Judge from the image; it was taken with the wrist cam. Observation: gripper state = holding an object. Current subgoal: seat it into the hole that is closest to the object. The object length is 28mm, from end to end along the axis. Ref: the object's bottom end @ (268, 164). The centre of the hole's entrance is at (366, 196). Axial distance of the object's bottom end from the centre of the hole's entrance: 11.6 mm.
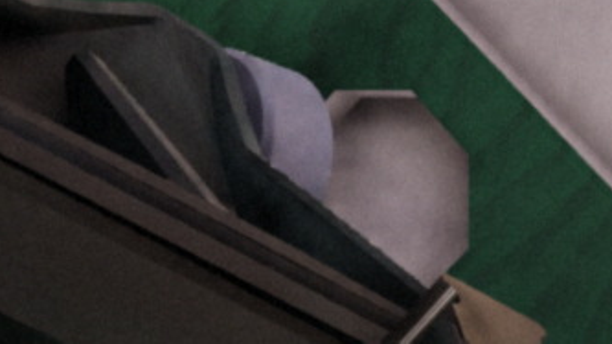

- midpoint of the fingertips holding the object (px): (78, 49)
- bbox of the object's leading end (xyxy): [204, 71, 338, 263]
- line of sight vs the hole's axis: 27.7°
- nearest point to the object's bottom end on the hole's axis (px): (325, 190)
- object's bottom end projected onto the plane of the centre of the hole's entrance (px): (310, 171)

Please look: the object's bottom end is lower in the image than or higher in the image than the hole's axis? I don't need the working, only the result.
higher

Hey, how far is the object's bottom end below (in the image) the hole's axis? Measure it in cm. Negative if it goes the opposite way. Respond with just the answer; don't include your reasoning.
-0.23

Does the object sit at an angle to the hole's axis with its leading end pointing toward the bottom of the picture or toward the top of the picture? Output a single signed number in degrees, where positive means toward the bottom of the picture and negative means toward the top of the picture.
6.9

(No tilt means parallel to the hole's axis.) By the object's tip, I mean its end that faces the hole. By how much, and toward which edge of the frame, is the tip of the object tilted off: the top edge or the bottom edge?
6.9° toward the bottom edge

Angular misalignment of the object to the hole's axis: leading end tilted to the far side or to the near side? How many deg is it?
16.1° to the near side

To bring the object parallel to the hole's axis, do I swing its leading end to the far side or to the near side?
far side

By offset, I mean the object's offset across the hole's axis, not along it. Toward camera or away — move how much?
9.2 mm toward the camera.

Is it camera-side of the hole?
No.
